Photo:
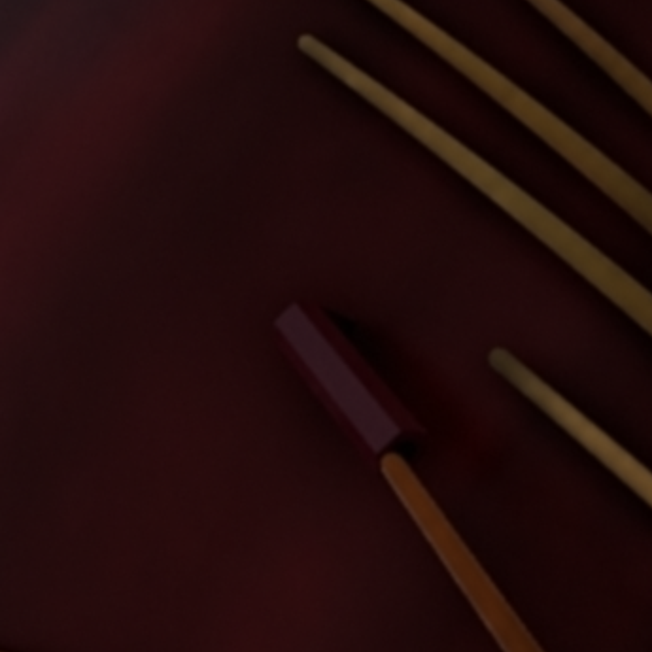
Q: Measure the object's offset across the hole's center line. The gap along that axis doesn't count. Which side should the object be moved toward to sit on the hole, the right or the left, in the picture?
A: right
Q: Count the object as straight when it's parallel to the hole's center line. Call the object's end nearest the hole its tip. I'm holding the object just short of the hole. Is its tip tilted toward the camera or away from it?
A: Toward the camera.
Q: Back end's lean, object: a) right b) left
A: b
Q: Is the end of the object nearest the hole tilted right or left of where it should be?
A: right
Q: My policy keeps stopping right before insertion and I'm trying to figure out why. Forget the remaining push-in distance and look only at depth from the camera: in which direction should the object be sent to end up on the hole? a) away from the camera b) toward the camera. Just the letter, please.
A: a
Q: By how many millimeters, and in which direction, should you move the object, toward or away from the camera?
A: 4.3 mm away from the camera
